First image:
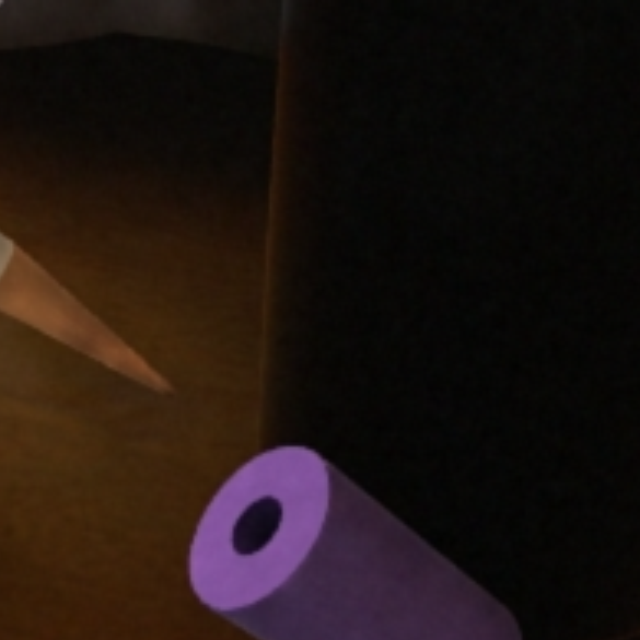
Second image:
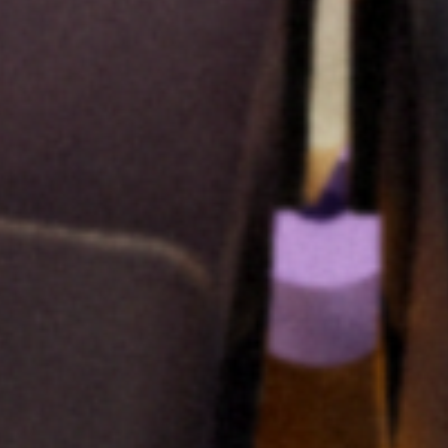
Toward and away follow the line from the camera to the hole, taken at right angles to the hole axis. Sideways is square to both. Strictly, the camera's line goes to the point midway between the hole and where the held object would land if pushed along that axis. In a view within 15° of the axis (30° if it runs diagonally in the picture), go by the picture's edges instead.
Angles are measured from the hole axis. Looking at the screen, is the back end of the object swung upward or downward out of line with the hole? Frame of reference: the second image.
upward
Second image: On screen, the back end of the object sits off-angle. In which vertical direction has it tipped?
Up
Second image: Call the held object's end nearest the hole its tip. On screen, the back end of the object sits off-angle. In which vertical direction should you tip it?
Down
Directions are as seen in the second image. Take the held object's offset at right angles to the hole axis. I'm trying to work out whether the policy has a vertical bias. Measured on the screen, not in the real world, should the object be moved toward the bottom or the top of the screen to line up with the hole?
Top
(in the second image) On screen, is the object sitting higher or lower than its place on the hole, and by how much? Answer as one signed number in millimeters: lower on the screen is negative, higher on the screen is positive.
-7 mm
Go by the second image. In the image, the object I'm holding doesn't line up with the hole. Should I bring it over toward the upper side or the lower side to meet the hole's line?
upper
